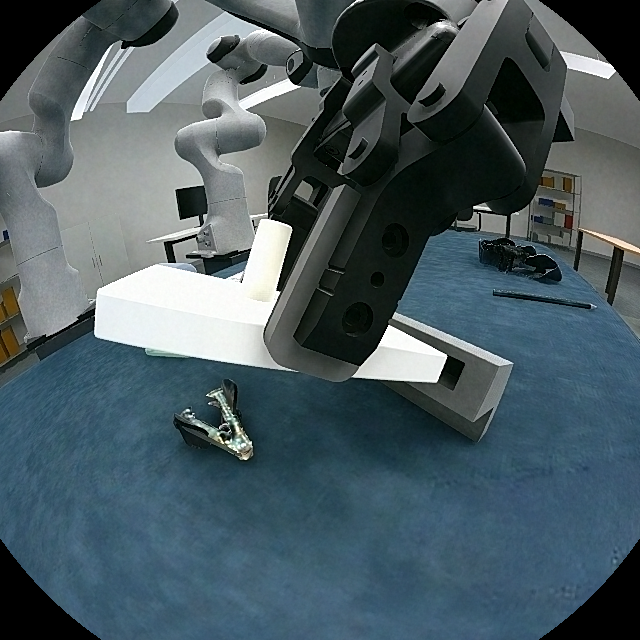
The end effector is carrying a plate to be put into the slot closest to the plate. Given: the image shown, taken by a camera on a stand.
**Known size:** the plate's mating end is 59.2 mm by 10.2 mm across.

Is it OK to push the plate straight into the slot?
No. Swing the plate's rear end 4° down in the image and 14° towards the camera, pivoting on its leading end. Shift the plate 2.7 mm down in the image and 0.8 mm away from the camera. Then push it straight in.

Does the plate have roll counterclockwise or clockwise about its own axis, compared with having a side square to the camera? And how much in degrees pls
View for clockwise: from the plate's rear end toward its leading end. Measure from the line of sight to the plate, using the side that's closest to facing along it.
Clockwise, 13°

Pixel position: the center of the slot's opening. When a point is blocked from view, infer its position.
(400,347)

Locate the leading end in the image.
(393,340)

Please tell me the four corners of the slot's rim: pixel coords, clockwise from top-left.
(358,313), (465,363), (453,391), (351,335)

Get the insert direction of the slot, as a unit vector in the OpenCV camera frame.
[0.76, 0.11, 0.63]

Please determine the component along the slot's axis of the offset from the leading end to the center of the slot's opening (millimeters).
7.5 mm

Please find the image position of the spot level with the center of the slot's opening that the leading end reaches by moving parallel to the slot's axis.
(402,341)

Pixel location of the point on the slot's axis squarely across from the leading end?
(391,346)
